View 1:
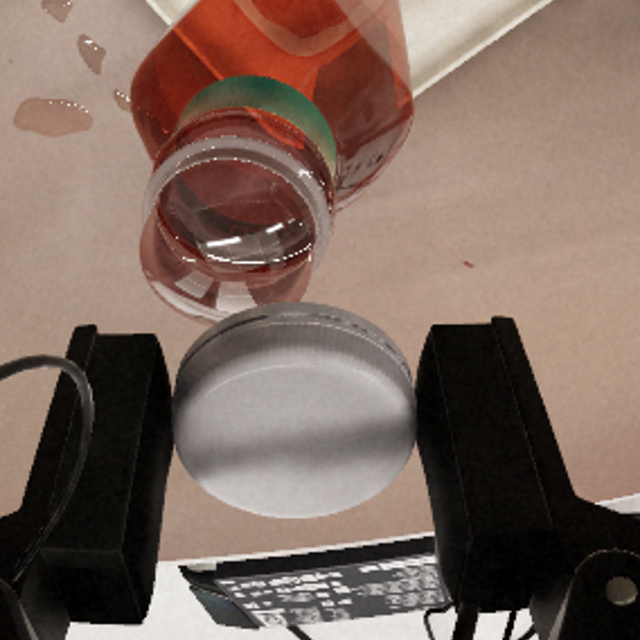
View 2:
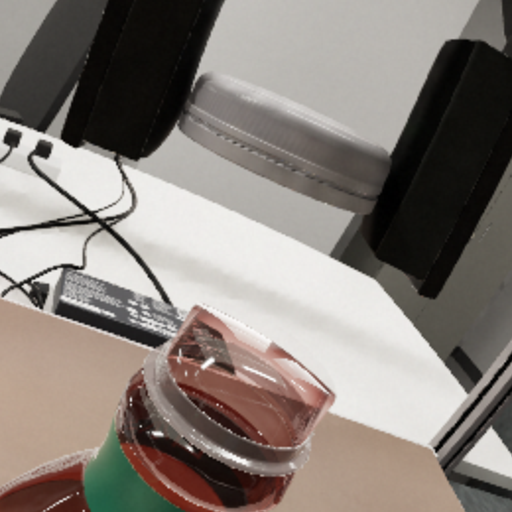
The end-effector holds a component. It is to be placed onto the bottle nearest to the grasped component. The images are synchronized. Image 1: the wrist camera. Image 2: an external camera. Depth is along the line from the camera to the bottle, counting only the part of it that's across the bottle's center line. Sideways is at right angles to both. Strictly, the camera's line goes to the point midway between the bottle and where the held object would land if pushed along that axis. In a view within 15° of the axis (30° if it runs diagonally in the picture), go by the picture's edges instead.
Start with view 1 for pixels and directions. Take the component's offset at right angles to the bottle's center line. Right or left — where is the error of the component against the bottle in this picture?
Right

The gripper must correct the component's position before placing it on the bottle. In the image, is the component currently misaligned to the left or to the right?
To the right

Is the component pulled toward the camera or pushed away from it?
pushed

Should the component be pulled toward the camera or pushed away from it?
pulled

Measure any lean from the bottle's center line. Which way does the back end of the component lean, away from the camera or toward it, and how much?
Toward the camera, 2 degrees.

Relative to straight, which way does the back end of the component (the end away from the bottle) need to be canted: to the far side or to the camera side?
Far side

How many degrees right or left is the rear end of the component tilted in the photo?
5° right.

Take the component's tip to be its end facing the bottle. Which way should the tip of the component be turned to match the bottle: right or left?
Right

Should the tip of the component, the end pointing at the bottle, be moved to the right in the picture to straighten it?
Yes
